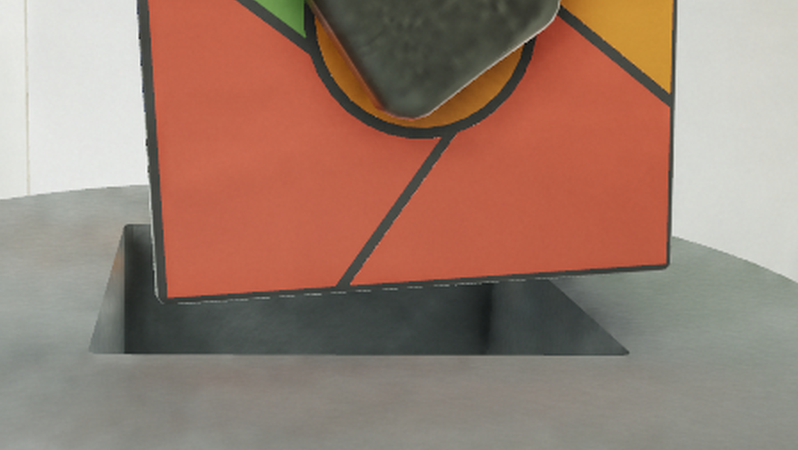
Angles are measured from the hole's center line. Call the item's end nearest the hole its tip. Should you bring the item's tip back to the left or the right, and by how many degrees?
The left, 5°
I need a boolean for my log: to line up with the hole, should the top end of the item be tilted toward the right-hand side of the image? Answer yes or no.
yes
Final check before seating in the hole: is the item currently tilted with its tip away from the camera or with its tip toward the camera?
It is tilted with its tip 3° toward the camera.
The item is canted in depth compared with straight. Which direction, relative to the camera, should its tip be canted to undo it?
Away from the camera
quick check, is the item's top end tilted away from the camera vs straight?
yes
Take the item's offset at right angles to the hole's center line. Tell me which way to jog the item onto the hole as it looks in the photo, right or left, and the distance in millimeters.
Left, 4.9 millimeters
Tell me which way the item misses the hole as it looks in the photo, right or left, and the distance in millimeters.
Right, 4.9 millimeters
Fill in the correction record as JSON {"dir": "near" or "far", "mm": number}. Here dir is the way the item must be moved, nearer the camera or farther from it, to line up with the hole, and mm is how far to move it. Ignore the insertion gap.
{"dir": "near", "mm": 1.9}
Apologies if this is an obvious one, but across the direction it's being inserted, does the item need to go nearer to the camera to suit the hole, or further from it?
nearer
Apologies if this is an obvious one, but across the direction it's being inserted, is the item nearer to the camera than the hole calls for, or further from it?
further
